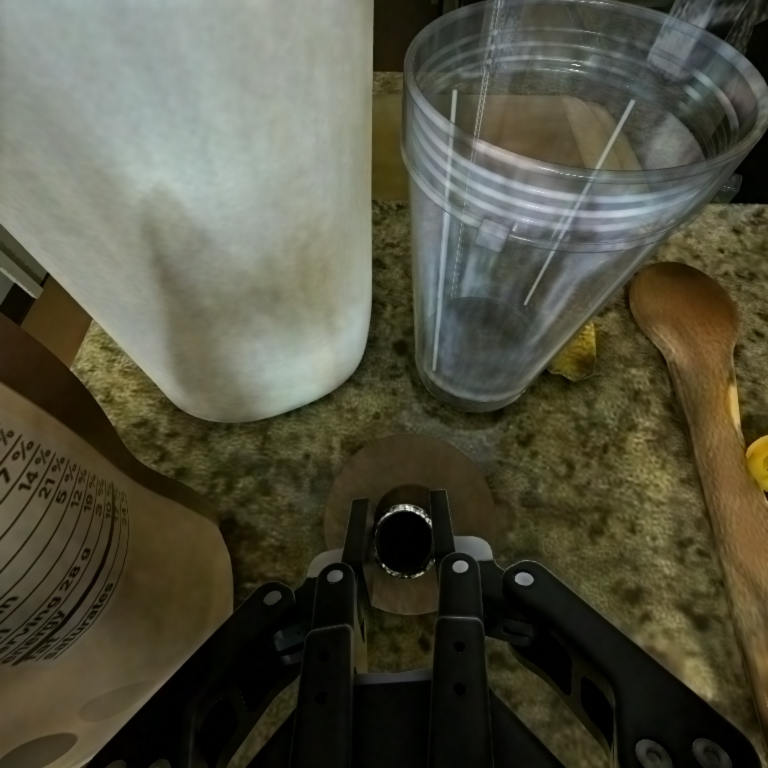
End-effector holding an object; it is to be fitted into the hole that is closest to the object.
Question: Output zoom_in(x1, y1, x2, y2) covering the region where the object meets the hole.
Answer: zoom_in(320, 460, 520, 660)
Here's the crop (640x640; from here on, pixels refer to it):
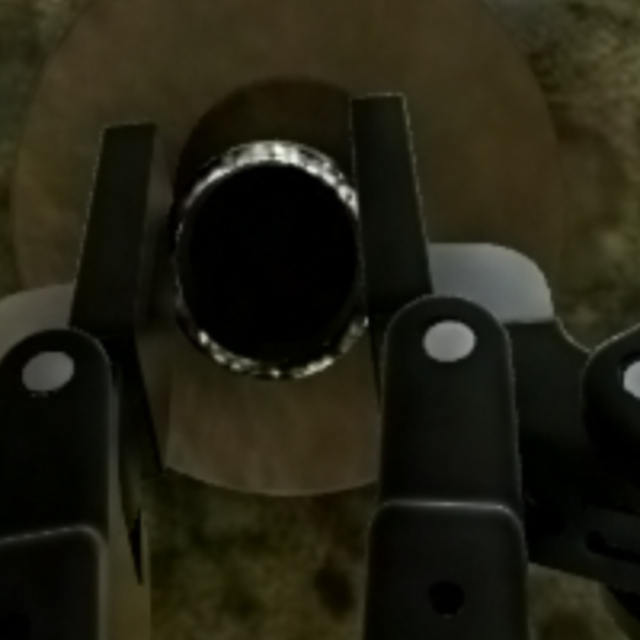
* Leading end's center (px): [274, 249]
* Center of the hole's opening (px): [289, 194]
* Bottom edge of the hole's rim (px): [290, 317]
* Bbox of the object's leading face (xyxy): [170, 140, 380, 363]
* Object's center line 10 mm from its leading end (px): [269, 259]
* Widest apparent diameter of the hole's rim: 242 px
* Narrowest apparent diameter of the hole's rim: 230 px
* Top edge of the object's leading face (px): [273, 140]
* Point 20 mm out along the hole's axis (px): [303, 220]
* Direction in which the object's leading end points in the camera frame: [0.11, 0.25, 0.96]

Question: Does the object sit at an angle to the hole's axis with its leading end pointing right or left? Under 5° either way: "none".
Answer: Right

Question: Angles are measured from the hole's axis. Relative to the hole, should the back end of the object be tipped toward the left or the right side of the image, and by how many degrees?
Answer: Toward the right side, 8 degrees

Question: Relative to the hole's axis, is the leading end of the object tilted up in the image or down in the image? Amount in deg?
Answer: 4° down

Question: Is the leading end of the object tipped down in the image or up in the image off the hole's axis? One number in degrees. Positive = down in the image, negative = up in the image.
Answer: 4

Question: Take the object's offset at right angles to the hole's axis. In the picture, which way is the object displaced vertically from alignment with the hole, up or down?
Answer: Down
